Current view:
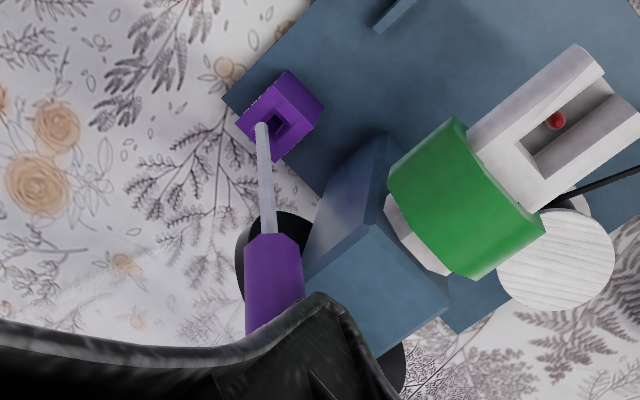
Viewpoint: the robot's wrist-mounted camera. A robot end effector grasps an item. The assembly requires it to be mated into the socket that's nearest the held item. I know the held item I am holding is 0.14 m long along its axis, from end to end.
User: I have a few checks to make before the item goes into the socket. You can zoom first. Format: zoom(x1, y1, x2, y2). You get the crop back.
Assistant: zoom(180, 30, 320, 170)
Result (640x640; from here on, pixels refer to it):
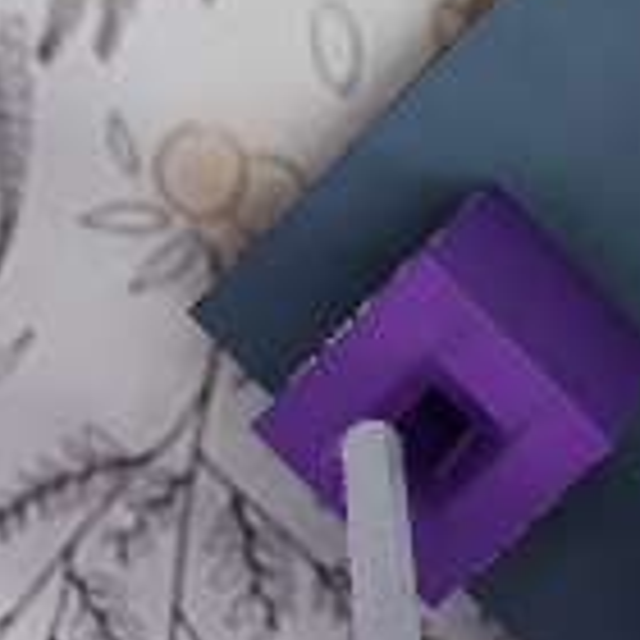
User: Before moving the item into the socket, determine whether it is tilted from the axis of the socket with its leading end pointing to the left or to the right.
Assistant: left
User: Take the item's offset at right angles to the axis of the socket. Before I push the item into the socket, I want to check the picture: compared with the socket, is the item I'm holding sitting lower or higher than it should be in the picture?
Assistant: higher
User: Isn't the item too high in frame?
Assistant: Yes
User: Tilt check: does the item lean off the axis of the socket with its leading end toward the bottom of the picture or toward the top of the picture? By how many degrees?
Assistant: up, 9.8°
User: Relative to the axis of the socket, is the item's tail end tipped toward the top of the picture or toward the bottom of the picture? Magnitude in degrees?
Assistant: down, 9.8°
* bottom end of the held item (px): x=371, y=437
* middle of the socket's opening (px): x=428, y=436
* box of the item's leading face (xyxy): [344, 412, 398, 461]
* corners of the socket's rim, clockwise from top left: x=349, y=432, x=426, y=357, x=508, y=440, x=430, y=514
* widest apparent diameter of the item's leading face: 54 px
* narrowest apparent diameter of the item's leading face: 48 px
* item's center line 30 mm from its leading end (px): x=385, y=603
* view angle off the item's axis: 26.2°
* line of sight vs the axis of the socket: 20.5°
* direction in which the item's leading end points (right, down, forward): [-0.11, -0.54, 0.83]
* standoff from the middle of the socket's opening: 25.4 mm
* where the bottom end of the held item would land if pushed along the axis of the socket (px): x=430, y=363
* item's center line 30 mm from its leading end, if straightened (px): x=285, y=544
